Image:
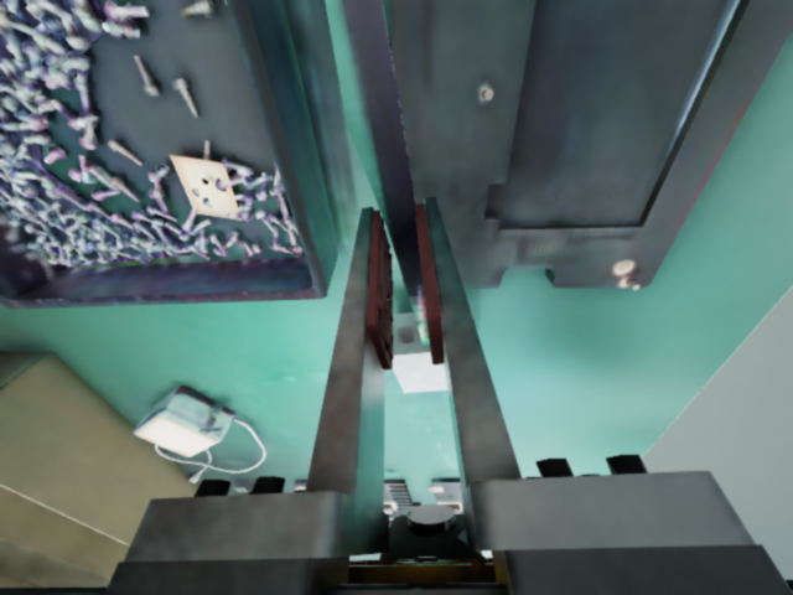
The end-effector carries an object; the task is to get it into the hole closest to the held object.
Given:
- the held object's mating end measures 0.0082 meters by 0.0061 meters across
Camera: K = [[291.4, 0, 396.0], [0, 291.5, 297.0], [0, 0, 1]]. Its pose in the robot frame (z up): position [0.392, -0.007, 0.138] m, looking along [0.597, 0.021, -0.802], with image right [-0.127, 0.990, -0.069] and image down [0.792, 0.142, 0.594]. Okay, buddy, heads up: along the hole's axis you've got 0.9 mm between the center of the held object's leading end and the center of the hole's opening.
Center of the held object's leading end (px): (425, 337)
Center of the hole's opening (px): (405, 334)
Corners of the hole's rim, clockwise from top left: (398, 327), (412, 325), (413, 342), (398, 344)
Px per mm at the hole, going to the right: 2.0
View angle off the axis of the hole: 31°
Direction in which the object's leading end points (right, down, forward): [0.18, 0.60, 0.78]
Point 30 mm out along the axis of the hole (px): (394, 299)
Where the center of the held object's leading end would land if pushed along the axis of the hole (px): (425, 337)
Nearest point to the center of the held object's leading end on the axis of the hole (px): (405, 333)
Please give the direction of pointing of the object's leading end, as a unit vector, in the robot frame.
[0.92, 0.28, -0.28]
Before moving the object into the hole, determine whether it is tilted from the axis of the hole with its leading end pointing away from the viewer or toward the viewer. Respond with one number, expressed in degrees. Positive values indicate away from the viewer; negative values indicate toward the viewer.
-1
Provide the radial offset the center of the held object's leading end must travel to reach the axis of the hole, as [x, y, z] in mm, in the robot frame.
[2.2, -9.8, -2.5]
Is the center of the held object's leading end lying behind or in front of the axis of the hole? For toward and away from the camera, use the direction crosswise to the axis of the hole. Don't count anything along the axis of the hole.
In front
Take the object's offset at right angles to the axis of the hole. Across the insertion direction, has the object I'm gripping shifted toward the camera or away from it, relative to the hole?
It has shifted toward the camera.
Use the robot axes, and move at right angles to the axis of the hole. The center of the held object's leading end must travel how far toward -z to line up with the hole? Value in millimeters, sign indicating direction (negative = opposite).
+2
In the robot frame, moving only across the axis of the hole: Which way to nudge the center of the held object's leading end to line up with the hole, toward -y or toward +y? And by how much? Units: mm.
10 mm -y
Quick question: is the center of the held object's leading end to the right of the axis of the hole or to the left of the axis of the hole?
Right
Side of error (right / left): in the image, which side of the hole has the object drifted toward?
Right
